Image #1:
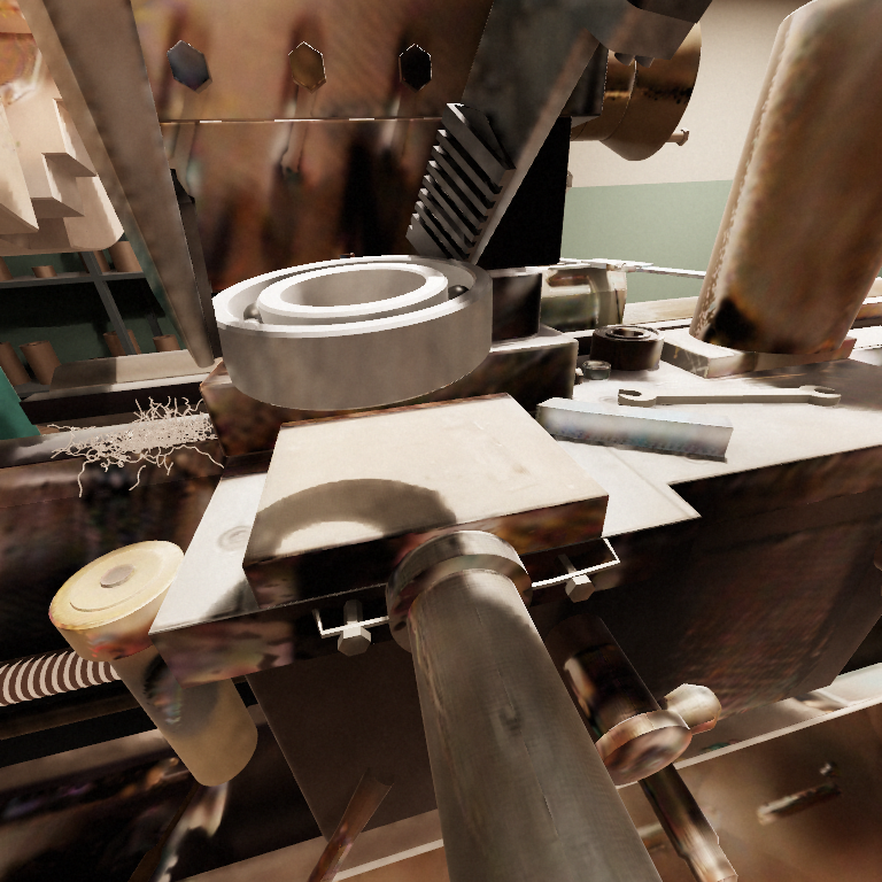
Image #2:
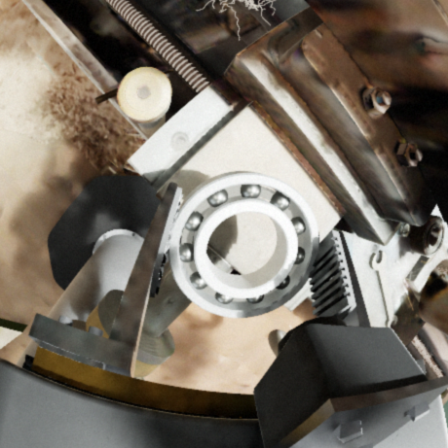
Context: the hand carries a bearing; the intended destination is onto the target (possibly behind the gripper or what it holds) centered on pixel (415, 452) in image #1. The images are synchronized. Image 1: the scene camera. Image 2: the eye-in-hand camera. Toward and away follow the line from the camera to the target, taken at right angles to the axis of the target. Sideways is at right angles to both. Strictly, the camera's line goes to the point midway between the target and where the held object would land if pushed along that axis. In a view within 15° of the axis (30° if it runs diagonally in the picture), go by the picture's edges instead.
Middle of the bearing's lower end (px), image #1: (365, 347)
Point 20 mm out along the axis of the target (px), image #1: (410, 408)
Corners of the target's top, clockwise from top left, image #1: (279, 423), (508, 391), (613, 494), (238, 566)
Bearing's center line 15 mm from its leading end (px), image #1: (355, 291)
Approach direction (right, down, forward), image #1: [0.05, 0.87, 0.48]
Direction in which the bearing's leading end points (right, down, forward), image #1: [0.06, 0.81, 0.58]
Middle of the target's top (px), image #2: (263, 204)
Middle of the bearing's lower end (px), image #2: (241, 241)
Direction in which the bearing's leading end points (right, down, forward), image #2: [-0.23, -0.17, 0.96]
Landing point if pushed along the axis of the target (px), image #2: (219, 221)
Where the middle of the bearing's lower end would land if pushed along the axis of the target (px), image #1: (387, 501)
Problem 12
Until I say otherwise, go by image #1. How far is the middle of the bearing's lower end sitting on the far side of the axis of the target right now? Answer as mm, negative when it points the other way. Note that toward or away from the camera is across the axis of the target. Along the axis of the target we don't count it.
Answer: -31.0
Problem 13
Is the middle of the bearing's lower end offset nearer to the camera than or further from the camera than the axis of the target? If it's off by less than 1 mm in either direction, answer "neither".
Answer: Nearer
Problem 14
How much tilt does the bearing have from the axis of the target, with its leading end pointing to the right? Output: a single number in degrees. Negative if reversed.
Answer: 1.3
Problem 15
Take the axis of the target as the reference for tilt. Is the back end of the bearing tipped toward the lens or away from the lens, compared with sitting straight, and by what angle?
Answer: Toward the lens, 6.1°
